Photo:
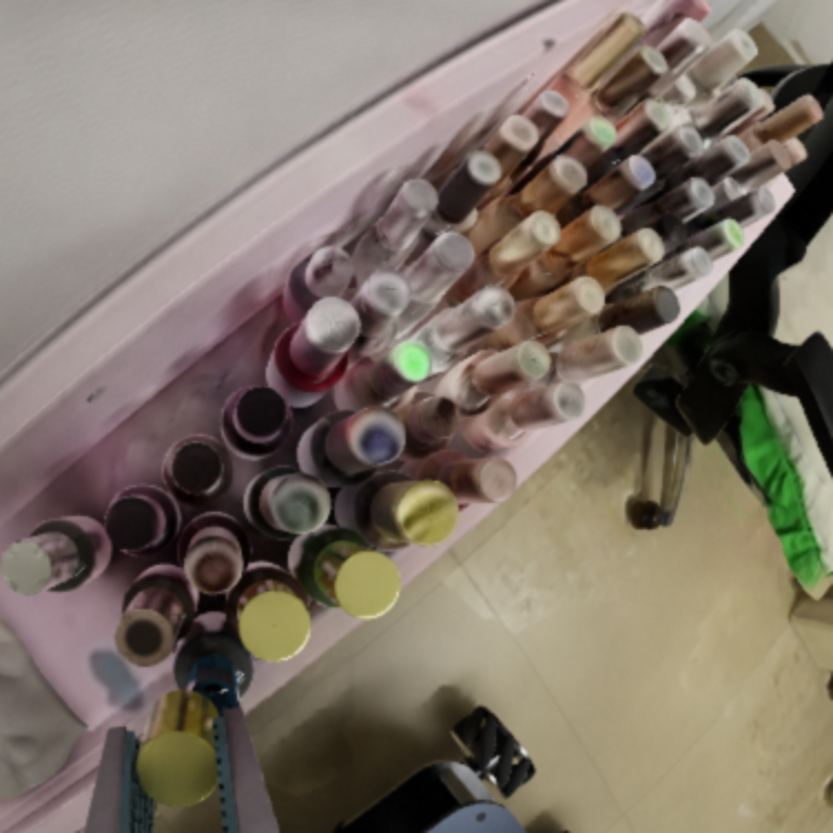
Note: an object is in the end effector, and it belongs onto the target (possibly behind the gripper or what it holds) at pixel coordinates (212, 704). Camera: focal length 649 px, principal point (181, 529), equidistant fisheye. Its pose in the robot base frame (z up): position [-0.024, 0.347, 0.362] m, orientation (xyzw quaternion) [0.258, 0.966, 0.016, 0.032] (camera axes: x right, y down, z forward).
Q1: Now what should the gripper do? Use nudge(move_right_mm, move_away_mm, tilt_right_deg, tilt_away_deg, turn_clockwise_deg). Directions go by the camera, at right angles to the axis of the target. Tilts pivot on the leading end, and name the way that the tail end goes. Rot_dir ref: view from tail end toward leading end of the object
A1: nudge(8.0, -4.9, -1, 1, 0)
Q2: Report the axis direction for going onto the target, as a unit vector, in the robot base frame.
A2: [0.00, 0.00, -1.00]
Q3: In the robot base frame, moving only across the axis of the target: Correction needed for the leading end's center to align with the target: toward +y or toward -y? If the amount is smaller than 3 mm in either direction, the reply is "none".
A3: none
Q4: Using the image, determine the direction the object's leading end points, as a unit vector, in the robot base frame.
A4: [0.02, 0.00, -1.00]
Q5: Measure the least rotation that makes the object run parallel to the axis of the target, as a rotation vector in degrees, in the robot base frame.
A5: [0, 1, 0]
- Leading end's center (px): (183, 723)
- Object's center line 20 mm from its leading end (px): (180, 748)
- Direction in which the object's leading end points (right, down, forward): [0.04, -0.03, 1.00]
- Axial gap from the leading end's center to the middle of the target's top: 5.0 mm
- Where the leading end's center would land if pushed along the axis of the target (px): (184, 717)
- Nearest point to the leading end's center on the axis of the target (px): (212, 710)
